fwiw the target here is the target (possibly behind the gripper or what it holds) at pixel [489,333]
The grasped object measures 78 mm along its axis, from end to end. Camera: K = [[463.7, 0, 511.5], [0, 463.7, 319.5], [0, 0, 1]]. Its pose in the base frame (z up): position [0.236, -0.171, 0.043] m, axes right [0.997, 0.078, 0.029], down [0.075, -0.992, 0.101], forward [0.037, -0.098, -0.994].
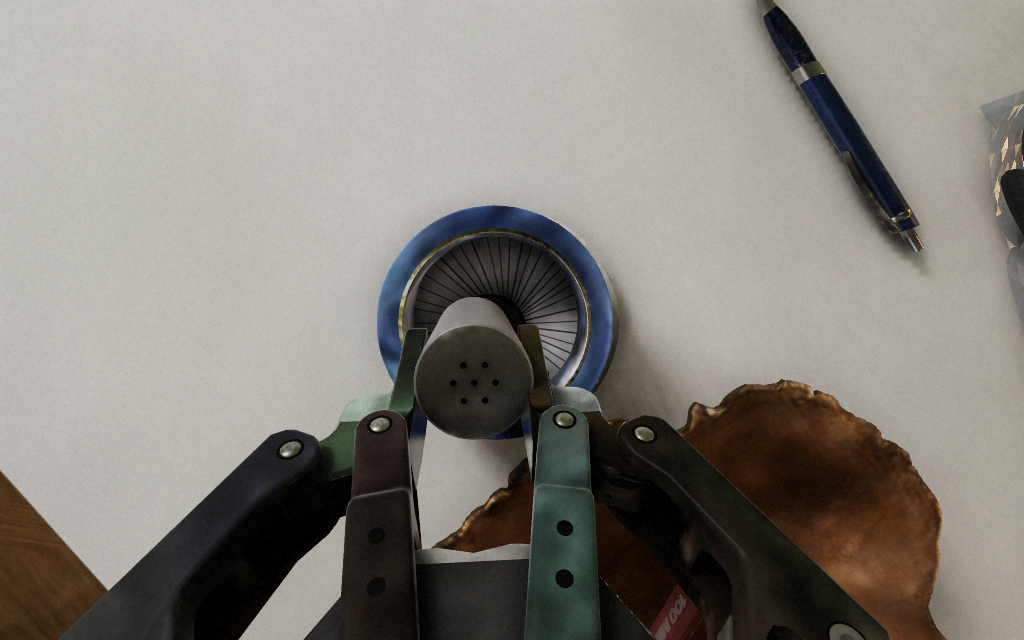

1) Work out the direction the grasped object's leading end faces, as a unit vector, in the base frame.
[-0.06, 0.03, -1.00]

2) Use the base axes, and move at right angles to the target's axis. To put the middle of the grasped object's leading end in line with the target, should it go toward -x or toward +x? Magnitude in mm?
+x, 6.5 mm

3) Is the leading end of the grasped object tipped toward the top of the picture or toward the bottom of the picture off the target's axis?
up

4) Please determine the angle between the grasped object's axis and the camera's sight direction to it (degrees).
9°

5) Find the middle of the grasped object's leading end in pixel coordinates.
(473, 333)

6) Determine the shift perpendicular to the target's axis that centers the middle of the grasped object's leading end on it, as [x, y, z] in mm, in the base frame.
[6.5, 0.4, 0.0]

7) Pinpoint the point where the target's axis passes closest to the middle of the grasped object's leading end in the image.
(489, 333)

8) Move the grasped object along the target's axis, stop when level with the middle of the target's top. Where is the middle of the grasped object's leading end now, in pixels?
(474, 332)

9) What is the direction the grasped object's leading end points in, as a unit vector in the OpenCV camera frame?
[-0.08, -0.14, 0.99]

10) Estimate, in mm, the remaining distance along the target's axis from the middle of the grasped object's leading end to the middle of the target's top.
Can't tell exactly from nearly end-on: probably 0 to 8 mm. A look from the side would help.

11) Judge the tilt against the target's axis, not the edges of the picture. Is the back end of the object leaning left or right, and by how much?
Right, 3°

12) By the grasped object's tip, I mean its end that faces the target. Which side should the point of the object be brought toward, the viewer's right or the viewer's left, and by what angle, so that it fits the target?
The viewer's right, 3°

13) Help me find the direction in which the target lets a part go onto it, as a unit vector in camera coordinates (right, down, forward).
[-0.03, -0.10, 0.99]

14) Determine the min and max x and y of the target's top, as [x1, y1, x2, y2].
[455, 299, 522, 366]

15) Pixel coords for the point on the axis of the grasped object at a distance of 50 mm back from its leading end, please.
(474, 359)
